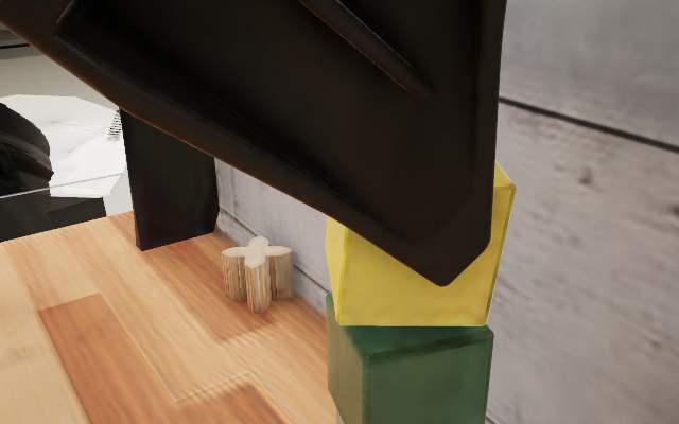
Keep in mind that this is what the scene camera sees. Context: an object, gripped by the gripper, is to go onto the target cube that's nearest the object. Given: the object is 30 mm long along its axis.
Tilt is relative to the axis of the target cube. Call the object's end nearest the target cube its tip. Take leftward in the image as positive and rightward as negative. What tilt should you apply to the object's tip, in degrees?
-6°
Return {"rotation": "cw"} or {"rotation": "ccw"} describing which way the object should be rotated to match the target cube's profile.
{"rotation": "ccw"}
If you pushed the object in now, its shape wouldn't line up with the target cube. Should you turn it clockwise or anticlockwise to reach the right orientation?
Turn it anticlockwise.
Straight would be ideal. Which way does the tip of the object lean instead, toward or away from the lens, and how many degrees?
Away from the lens, 2°
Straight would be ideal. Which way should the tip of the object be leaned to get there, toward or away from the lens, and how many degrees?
Toward the lens, 2°
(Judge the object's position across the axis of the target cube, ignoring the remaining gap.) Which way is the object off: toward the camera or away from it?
Toward the camera, 7.1 mm.
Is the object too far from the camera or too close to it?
Too close to the camera, by 7.1 mm.
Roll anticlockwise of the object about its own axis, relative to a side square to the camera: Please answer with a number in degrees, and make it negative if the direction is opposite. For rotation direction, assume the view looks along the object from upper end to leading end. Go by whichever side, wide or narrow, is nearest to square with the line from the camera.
15
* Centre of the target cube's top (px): (405, 310)
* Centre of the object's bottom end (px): (399, 285)
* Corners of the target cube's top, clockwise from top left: (323, 290), (439, 270), (498, 332), (363, 360)
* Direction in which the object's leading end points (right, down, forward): [-0.08, 0.89, 0.45]
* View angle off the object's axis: 58°
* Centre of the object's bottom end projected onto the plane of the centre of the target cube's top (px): (398, 328)
